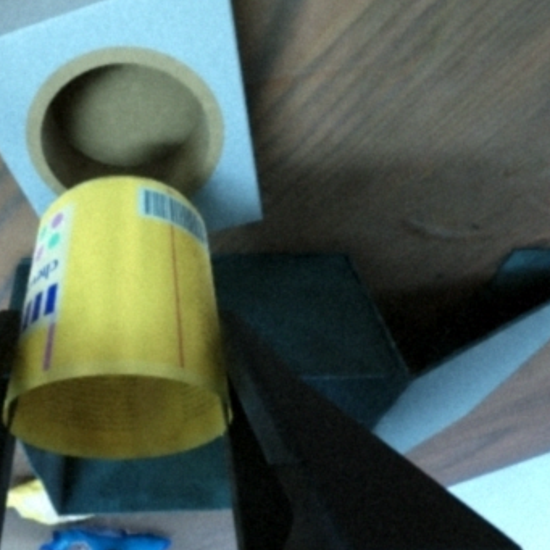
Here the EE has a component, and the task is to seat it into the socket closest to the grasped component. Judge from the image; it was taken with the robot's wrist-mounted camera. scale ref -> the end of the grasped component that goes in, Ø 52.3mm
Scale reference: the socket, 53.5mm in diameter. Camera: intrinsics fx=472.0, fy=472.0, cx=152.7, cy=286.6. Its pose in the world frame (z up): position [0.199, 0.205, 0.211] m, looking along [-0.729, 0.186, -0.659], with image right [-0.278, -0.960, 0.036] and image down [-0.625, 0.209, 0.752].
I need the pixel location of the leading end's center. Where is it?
(123, 230)
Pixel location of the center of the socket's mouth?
(125, 146)
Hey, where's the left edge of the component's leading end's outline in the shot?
(47, 229)
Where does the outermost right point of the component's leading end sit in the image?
(198, 232)
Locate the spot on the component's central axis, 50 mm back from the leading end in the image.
(119, 373)
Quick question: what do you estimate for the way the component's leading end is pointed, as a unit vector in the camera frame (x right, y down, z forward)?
[-0.02, -0.80, 0.61]
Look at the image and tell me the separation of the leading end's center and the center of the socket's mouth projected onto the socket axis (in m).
0.0203 m
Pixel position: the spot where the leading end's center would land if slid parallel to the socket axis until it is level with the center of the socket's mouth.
(123, 191)
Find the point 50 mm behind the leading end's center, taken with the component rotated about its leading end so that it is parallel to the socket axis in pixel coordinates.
(122, 366)
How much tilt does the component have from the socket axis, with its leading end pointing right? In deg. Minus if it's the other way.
1
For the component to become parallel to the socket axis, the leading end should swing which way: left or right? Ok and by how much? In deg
Left, 1°
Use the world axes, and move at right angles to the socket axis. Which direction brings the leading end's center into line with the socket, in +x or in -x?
+x
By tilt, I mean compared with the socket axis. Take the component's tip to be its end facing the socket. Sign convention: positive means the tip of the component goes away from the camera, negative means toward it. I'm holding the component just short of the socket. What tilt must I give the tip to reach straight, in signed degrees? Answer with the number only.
4
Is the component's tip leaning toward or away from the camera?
It's leaning toward the camera.
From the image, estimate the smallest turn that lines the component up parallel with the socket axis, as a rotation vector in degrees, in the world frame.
[2, 3, 0]
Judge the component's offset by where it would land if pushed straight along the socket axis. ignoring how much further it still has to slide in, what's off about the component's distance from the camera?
it's too far
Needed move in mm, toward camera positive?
17.9 mm
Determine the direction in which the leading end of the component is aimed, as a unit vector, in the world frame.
[0.06, -0.03, -1.00]
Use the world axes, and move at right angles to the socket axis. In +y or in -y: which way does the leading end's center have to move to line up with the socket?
-y
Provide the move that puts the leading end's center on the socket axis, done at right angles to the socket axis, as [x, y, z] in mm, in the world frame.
[16.7, -6.5, 0.0]
